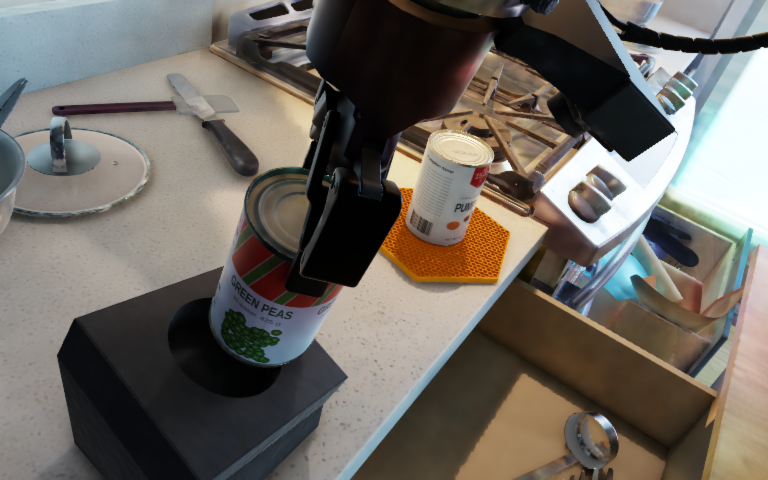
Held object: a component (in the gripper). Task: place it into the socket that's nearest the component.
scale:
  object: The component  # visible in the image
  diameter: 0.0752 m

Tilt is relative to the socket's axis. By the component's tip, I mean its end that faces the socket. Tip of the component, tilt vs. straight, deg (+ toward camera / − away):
-13°
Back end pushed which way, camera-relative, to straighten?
Away from the camera.
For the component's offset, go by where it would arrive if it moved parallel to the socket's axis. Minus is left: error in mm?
9.7 mm
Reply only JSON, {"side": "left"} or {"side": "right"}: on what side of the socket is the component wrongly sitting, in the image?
{"side": "right"}
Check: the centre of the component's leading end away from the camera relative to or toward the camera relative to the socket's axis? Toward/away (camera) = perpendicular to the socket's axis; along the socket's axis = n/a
Away
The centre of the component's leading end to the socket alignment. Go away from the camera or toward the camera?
Toward
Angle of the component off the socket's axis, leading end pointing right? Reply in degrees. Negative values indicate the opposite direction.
7
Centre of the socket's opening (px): [227, 344]
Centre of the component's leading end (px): [263, 319]
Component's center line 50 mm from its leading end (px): [282, 277]
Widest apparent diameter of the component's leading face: 109 px
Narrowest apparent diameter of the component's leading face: 90 px
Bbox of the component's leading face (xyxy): [208, 275, 315, 367]
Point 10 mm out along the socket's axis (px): [234, 335]
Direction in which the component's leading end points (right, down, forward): [-0.38, 0.63, 0.68]
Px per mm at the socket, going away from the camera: 1.1
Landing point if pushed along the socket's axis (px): [255, 330]
